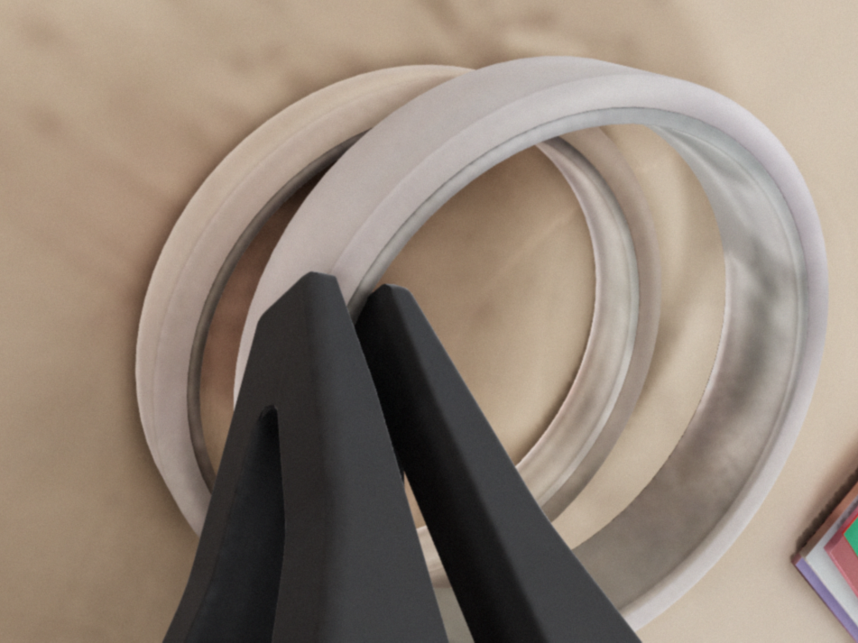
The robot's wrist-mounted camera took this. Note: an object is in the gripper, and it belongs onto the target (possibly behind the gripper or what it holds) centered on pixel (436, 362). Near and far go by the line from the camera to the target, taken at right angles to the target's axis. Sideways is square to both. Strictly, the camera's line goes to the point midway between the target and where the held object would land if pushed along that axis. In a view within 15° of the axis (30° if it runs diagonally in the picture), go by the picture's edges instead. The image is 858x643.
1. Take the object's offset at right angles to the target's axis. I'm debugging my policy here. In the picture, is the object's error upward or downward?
Upward
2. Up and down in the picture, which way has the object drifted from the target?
Up
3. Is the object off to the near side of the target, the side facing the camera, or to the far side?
far
